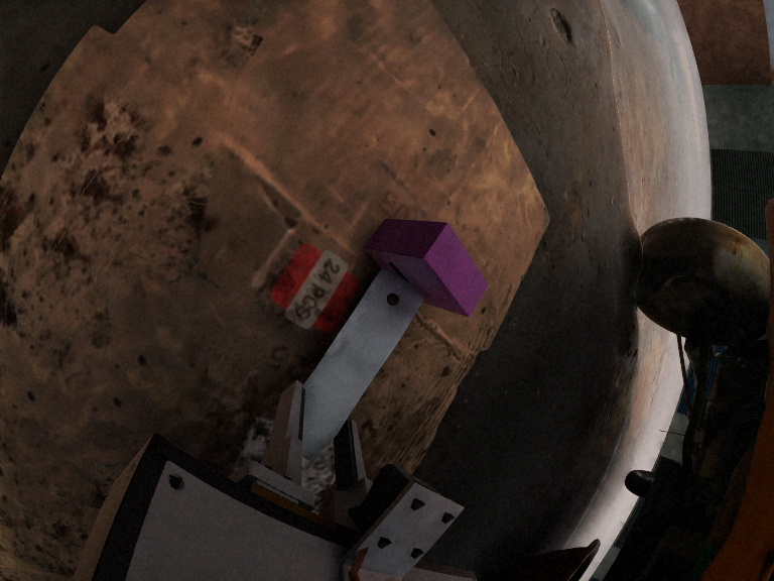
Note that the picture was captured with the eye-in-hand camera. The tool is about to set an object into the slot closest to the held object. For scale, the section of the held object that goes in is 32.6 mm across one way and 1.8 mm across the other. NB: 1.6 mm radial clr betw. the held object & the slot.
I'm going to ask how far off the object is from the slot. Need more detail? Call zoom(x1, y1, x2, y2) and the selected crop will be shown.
zoom(220, 240, 470, 490)
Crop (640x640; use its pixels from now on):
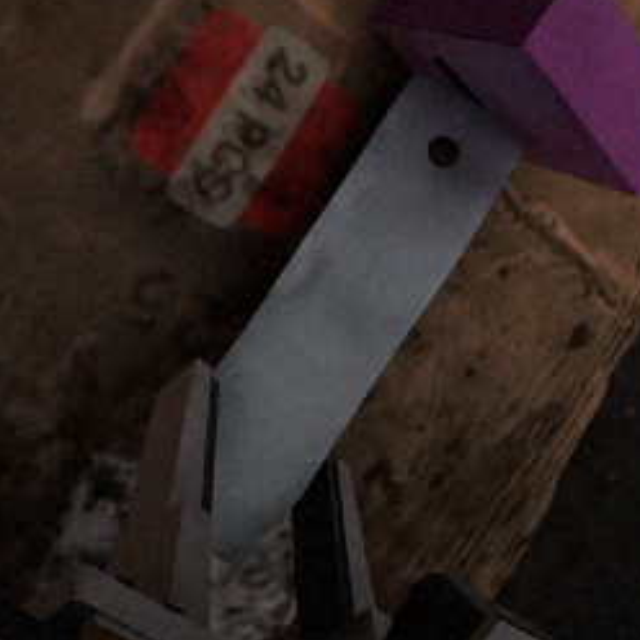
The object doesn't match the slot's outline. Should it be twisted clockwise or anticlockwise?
clockwise
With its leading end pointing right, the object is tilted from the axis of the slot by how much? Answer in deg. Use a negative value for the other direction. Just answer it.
-1
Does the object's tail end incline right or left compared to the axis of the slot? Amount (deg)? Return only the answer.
1° right
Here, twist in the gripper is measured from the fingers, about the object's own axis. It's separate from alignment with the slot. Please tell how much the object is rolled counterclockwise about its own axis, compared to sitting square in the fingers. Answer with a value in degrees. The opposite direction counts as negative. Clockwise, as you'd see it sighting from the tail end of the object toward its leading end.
19
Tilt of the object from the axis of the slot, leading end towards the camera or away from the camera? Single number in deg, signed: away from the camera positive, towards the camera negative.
5
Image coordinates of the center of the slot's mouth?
(476, 102)
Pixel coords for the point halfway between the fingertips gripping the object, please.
(255, 434)
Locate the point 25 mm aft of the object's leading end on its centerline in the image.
(421, 187)
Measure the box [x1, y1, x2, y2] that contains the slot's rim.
[429, 55, 519, 146]
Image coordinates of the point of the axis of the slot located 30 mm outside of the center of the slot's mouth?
(407, 202)
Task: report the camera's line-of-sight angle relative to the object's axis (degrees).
67
